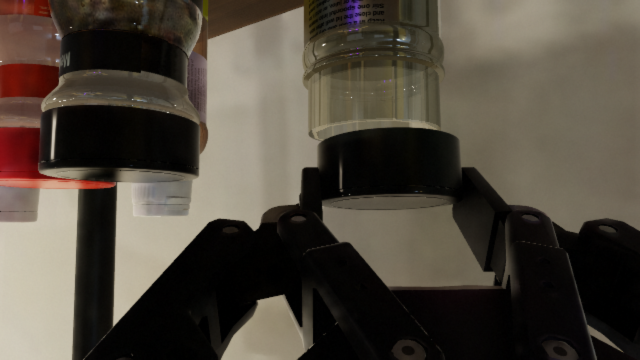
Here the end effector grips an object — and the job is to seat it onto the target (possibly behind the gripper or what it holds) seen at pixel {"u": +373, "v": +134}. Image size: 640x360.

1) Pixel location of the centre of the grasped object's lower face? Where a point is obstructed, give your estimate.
(386, 146)
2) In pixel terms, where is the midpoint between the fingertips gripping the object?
(385, 188)
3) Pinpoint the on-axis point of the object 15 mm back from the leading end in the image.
(387, 185)
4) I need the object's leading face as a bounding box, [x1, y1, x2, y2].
[316, 126, 459, 161]
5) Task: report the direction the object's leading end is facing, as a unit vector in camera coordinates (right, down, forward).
[-0.01, -0.99, 0.17]
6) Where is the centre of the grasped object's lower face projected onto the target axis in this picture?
(373, 147)
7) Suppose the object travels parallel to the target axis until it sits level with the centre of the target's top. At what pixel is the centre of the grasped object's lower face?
(386, 133)
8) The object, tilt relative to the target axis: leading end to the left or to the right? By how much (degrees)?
0 deg
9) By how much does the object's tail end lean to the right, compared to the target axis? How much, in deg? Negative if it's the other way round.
0
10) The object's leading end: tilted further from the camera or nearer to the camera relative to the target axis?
further
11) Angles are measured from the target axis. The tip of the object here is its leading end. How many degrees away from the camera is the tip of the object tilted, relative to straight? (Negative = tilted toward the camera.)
4°
